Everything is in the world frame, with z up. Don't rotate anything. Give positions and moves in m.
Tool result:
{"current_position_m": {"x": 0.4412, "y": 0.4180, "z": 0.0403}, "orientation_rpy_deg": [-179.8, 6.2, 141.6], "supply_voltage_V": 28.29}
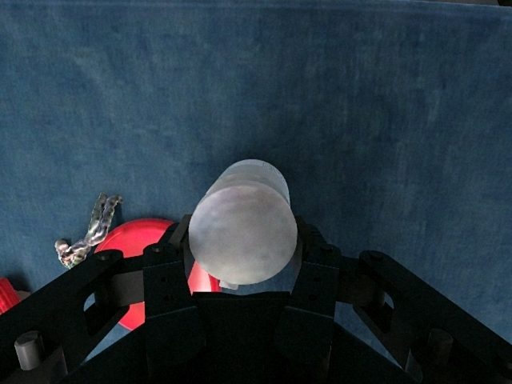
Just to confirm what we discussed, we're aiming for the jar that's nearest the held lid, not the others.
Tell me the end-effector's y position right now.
0.4180
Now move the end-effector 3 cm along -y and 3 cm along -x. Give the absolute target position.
{"x": 0.4112, "y": 0.3880, "z": 0.0403}
